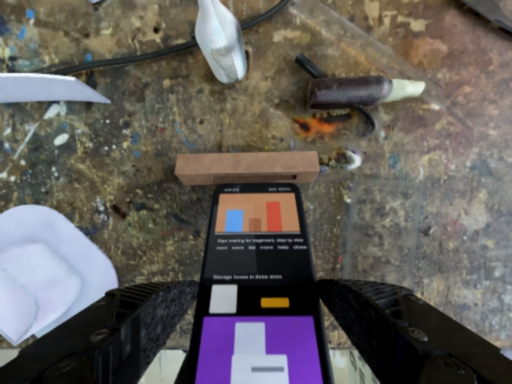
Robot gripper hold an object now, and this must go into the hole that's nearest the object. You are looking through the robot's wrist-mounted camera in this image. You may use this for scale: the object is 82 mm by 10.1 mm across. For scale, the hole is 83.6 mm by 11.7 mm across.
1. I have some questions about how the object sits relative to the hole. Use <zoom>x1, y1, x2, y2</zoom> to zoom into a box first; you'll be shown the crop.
<zoom>110, 104, 390, 384</zoom>
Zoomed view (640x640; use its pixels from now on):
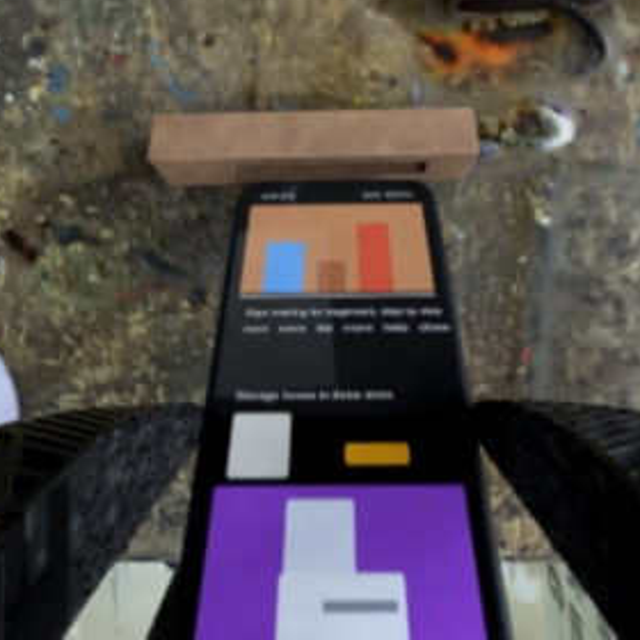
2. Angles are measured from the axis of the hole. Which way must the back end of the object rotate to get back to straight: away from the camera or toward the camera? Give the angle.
Away from the camera, 12°
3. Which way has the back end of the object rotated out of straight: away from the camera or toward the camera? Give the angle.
Toward the camera, 12°
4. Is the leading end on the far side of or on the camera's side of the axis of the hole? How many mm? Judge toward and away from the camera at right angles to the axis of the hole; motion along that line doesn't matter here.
Hard to tell from this view: somewhere between 5.0 mm to the camera's side and 5.0 mm to the far side. I'd look again from closer, or from another side.
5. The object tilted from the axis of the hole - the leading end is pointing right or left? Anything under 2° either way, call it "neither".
neither
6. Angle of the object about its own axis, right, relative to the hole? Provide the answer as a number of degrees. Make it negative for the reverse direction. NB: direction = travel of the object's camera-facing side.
0
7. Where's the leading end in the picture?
[335, 185]
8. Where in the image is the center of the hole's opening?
[329, 169]
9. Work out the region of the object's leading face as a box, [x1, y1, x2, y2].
[253, 177, 420, 192]
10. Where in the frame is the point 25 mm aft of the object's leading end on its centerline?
[336, 235]
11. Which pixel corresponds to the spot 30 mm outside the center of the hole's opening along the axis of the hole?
[330, 235]
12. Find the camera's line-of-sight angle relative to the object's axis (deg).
53
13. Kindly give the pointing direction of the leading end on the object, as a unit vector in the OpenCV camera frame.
[0.00, -0.82, 0.57]
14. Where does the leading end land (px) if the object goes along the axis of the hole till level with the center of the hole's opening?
[335, 170]
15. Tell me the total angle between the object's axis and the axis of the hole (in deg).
12
